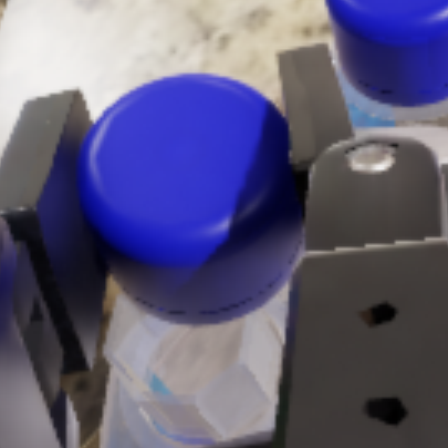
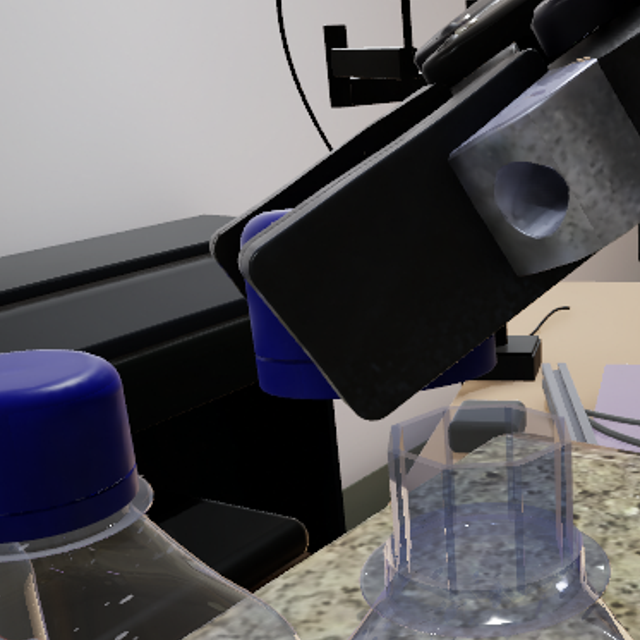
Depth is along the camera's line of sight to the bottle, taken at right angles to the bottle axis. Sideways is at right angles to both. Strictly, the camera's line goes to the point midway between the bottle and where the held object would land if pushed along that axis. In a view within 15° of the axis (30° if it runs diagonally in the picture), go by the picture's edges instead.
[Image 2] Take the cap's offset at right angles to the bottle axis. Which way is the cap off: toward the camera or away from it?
Away from the camera, 4 mm.

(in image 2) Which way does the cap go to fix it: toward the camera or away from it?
Toward the camera, 4 mm.

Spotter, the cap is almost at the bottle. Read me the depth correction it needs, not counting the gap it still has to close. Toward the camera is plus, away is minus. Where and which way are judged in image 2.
+4 mm

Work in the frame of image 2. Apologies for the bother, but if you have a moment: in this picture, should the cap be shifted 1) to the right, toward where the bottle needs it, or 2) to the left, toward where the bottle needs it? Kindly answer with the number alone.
1

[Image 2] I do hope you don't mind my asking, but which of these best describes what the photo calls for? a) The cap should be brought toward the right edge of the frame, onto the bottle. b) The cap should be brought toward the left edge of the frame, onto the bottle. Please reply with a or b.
a

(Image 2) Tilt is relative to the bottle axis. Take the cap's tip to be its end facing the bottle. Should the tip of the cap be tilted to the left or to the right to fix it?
The tip should be tilted to the left.

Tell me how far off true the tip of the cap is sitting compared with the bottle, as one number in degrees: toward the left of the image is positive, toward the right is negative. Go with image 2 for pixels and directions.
-2°

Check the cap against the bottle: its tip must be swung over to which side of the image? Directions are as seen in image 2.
Left

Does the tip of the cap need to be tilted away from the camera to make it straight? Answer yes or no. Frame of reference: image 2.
yes

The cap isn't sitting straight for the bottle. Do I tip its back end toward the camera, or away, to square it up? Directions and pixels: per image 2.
Toward

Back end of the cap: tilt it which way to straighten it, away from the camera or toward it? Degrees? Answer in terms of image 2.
Toward the camera, 7°
